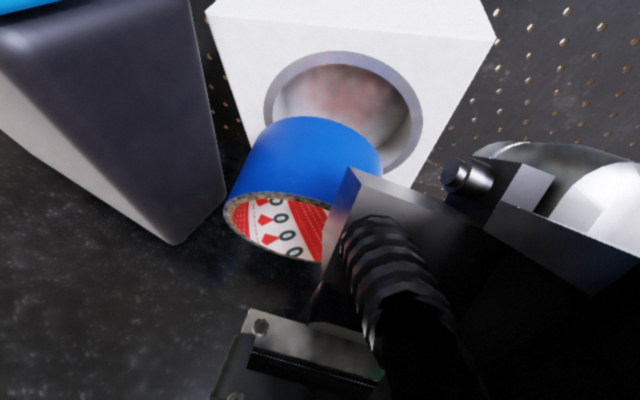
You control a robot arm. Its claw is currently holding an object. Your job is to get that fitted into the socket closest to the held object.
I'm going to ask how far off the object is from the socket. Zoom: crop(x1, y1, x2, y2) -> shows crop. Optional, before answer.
crop(140, 0, 440, 300)
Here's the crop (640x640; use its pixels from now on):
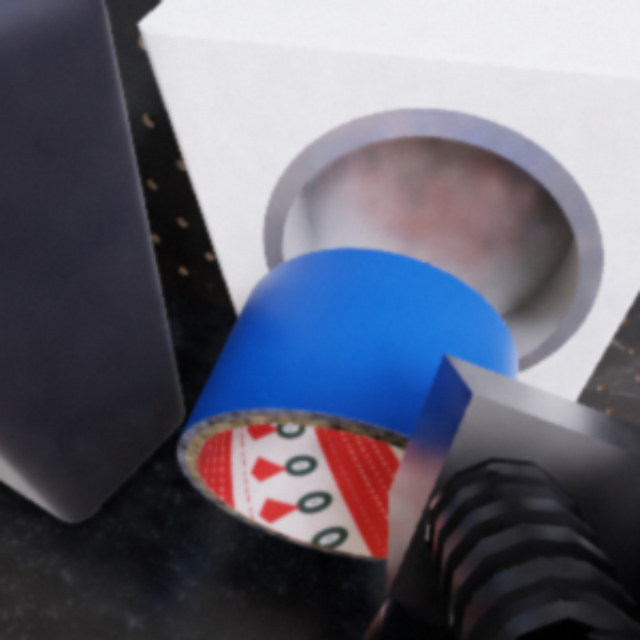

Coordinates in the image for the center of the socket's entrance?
[424, 285]

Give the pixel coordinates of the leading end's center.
[377, 362]

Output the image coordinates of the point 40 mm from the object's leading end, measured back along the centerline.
[347, 478]

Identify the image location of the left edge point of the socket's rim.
[282, 251]

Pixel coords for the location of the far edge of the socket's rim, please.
[401, 371]

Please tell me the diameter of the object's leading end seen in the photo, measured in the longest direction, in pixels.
281 px

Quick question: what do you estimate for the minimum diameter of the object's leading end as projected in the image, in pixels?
182 px

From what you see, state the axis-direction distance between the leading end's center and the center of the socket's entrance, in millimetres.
17.3 mm

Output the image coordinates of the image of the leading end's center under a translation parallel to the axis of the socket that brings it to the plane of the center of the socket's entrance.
[387, 321]

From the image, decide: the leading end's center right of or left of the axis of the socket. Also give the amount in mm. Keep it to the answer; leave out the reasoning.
left, 8.4 mm

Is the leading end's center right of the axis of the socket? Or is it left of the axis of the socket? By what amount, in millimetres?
left, 8.4 mm

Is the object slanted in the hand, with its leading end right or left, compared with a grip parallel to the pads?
left

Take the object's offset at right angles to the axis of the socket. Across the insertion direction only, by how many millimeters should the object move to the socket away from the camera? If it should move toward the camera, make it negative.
-18.6 mm

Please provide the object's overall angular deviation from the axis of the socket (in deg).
1°
